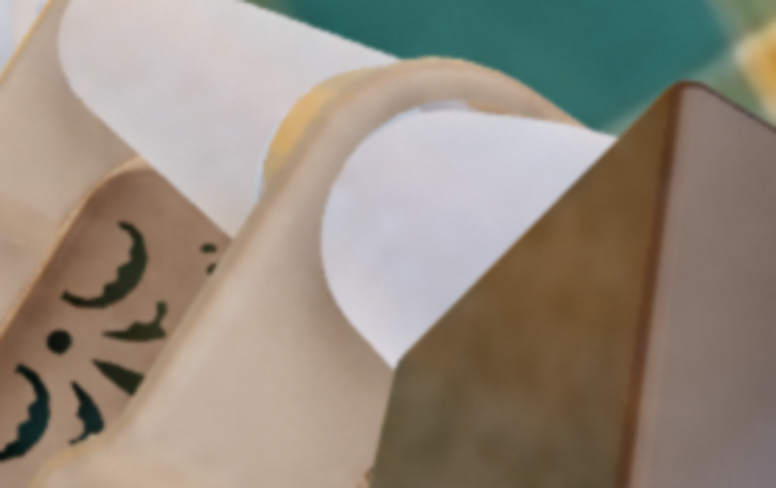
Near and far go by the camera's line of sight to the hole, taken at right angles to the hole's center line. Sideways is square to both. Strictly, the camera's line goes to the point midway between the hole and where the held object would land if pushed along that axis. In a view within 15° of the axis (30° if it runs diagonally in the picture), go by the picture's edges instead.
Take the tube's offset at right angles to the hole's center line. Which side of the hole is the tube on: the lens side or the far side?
the lens side
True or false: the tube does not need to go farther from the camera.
False
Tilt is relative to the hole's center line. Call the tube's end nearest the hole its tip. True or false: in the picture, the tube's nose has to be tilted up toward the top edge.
True
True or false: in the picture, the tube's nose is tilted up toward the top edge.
False
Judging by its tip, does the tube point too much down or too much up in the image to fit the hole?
down
